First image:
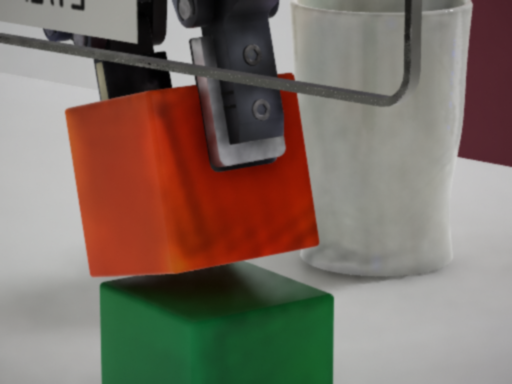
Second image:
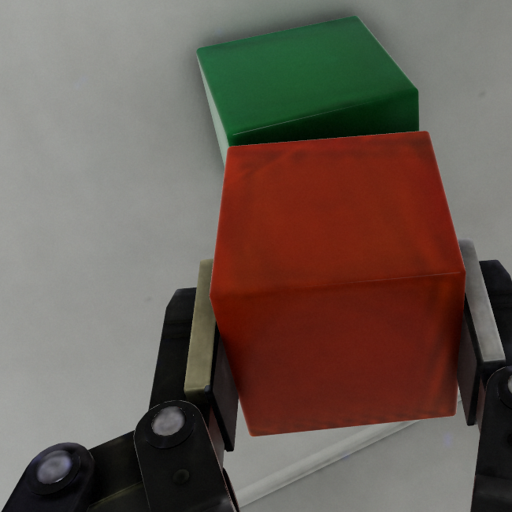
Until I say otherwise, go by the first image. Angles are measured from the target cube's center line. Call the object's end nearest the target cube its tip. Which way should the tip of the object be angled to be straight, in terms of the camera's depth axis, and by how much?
Away from the camera, 12.4°

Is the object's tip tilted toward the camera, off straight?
Yes.

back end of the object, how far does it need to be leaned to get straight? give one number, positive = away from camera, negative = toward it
-12.4°

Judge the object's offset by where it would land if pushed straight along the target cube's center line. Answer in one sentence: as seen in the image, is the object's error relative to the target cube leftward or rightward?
Its error is leftward.

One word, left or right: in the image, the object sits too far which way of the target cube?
left

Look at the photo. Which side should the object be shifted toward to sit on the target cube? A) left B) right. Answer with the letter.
B

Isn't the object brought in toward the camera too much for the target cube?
No

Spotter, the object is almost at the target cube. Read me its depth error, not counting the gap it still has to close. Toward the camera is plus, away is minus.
-0.8 mm

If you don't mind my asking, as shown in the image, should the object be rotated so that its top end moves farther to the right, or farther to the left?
Its top end should move 8.3° farther to the right.
